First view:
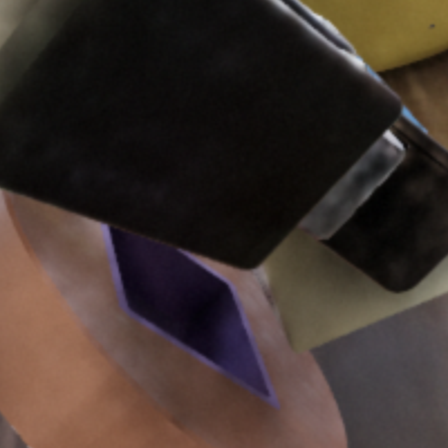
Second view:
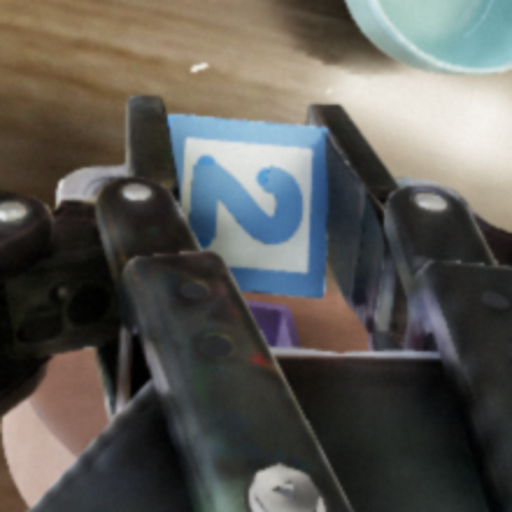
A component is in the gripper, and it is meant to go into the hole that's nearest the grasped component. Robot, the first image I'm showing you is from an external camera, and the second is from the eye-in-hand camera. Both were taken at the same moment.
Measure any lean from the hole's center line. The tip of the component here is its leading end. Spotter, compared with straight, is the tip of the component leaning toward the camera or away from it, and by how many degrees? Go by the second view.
Toward the camera, 27°
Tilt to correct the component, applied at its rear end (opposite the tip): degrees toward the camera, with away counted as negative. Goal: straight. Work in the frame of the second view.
27°
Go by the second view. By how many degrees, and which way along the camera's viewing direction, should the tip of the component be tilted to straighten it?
27° away from the camera
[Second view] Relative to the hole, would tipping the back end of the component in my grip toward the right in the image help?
Yes
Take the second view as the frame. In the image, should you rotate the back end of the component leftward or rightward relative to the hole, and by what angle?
Rightward, 8°
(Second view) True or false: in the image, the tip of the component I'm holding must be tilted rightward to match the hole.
False
